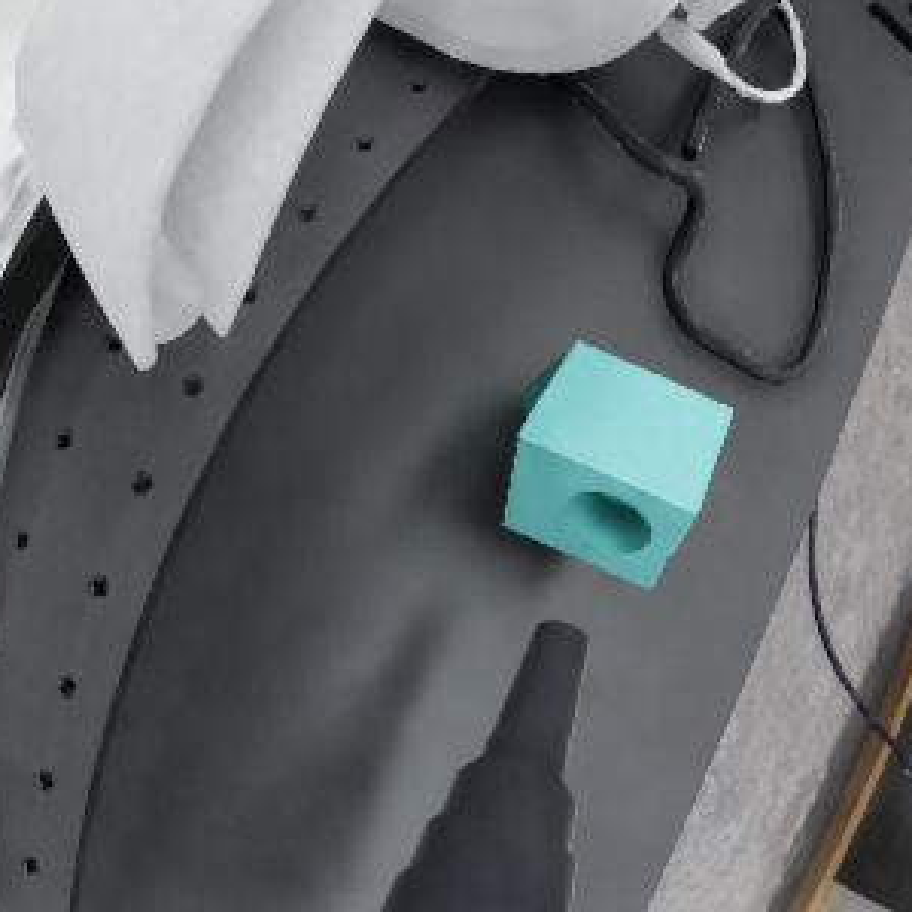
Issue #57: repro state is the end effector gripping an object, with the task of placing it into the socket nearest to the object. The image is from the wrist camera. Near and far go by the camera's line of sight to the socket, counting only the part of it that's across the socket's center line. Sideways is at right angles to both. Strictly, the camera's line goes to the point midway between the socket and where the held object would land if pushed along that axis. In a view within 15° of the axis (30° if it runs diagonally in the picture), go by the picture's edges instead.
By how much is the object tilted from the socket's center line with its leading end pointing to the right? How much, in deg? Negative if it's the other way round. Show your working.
Leading end at (561, 637)
30 mm back along its center line: (516, 796)
If it were straight, that would be at (498, 794)
The difference has a component of 16.7 px to the right
At about 6.38 px/mm, that's 16.7 / 6.38 = 2.6 mm
Its back end leans asin(2.6 / 30) = 5° that way, so its leading end points to the left
Answer: -5
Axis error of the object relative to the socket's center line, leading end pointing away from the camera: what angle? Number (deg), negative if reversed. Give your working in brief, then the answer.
If it were straight, the object would be seen about 66° from end-on
It's seen about 60° from end-on
Its back end leans 66 - 60 = 6° nearer to the camera, so its leading end points further from the camera
Answer: 6
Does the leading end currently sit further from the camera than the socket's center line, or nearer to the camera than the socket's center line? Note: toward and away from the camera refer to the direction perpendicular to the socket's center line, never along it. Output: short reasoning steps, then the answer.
Leading end at (561, 637), socket at (607, 523)
Gap along the axis ≈ 23.3 mm
Pushed straight in, it lands at (604, 535)
Its miss has a component of 12.2 px further from the camera
Scale that way ≈ 2.95 px/mm
Offset = 12.2 / 2.95 = 4.1 mm
Answer: Further
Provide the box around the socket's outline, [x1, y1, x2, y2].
[564, 491, 651, 553]
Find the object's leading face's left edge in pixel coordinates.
(534, 627)
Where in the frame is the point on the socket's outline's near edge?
(618, 497)
